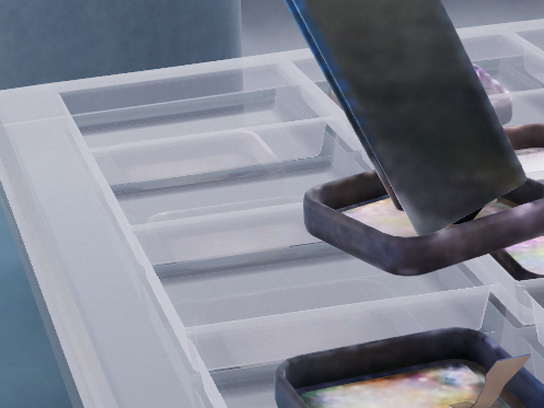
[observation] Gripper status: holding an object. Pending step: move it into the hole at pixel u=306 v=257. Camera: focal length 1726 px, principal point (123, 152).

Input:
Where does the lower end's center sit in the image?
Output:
(428, 230)
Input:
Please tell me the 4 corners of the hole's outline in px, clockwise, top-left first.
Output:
(134, 233), (411, 197), (494, 283), (184, 326)
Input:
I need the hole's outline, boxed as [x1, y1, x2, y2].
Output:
[134, 197, 494, 326]
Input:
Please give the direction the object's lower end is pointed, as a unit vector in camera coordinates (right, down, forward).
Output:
[0.07, 0.94, 0.33]
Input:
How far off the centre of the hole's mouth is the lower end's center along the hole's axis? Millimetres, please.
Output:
2 mm
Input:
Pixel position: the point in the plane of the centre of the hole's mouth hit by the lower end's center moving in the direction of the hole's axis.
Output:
(428, 241)
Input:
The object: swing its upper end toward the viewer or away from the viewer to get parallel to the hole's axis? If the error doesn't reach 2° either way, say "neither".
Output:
neither
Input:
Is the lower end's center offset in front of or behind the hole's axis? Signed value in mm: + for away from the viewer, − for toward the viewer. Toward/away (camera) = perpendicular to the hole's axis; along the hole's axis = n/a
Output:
9
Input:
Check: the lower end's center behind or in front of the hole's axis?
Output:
behind
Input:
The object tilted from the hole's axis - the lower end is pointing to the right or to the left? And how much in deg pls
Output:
right, 1°
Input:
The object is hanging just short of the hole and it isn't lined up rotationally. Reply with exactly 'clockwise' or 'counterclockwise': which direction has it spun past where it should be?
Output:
counterclockwise
